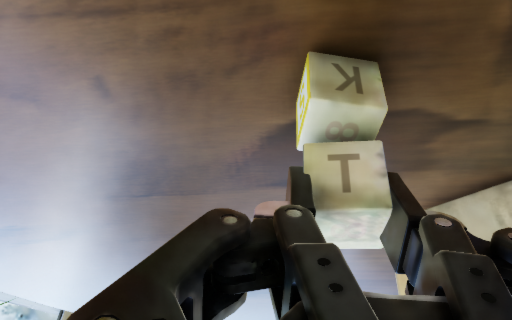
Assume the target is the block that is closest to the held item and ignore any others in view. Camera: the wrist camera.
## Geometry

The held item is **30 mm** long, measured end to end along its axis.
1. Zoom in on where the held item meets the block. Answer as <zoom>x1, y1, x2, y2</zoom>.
<zoom>220, 30, 470, 280</zoom>
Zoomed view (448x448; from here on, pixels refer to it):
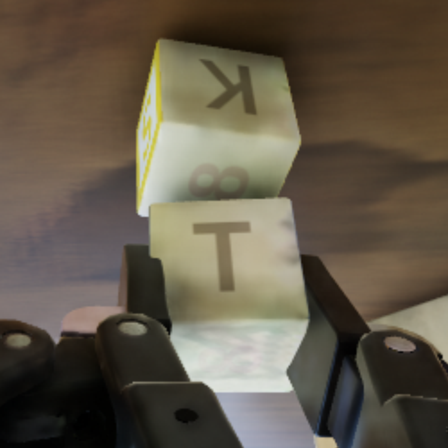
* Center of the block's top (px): [214, 181]
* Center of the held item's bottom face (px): [216, 241]
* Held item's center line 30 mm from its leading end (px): [226, 357]
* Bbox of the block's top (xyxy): [135, 120, 304, 235]
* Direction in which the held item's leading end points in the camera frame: [0.05, -0.78, 0.62]
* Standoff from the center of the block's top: 2.7 mm
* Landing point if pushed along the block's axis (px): [215, 232]

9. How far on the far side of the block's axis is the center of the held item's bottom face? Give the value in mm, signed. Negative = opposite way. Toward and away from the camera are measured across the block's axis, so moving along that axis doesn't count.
16.2

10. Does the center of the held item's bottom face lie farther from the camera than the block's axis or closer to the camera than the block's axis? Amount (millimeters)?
Farther, 16.2 mm

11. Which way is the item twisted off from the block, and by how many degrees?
Counterclockwise, 13°

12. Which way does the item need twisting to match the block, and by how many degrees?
Clockwise, 13°

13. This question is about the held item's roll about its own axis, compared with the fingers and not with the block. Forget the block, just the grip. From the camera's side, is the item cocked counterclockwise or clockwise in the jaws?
counterclockwise

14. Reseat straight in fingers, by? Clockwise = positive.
+9°

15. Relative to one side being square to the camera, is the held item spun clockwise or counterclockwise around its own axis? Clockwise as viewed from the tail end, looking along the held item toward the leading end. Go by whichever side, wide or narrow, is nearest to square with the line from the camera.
Clockwise

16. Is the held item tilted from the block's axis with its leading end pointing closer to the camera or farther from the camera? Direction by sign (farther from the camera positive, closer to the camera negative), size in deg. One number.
-4
